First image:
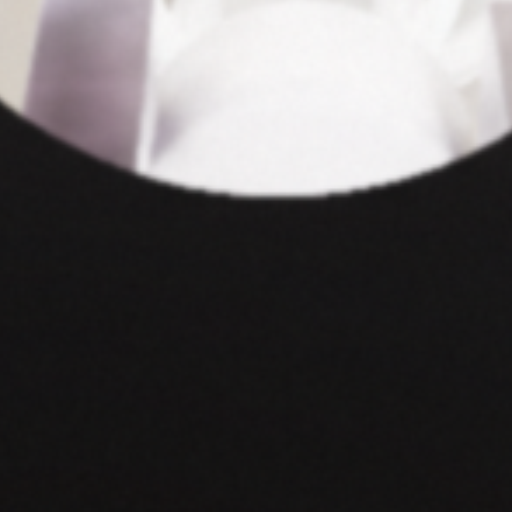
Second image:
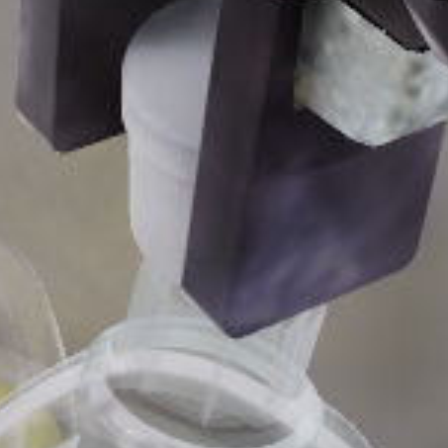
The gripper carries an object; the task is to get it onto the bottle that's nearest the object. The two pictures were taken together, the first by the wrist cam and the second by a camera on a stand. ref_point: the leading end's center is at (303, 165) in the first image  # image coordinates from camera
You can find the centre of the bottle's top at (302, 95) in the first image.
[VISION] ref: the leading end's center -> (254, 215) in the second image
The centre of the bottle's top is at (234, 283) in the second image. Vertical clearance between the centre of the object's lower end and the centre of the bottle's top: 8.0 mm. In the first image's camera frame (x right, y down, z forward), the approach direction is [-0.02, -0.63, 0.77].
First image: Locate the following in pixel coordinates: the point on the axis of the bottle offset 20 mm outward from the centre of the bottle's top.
(313, 291)
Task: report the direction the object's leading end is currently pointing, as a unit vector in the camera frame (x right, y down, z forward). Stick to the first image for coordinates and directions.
[0.00, -0.35, 0.94]
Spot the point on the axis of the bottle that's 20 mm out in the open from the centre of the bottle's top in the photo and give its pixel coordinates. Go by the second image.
(288, 102)
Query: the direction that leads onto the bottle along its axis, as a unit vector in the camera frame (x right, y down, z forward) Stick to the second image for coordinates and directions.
[-0.19, 0.79, 0.58]
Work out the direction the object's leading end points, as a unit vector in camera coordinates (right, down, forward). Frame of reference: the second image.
[0.07, 0.66, 0.75]
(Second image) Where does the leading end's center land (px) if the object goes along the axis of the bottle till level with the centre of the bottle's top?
(233, 285)
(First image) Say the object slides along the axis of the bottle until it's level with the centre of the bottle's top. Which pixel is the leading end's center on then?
(299, 91)
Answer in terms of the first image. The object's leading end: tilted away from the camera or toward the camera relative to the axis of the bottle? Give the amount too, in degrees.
Away, 19°
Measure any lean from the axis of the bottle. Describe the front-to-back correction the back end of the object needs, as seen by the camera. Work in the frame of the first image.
Leaning away from the camera
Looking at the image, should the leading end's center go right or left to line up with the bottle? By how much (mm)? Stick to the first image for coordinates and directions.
Right, 0.2 mm
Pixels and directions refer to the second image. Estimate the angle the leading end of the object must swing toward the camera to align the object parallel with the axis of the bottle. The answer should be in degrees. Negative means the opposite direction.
15
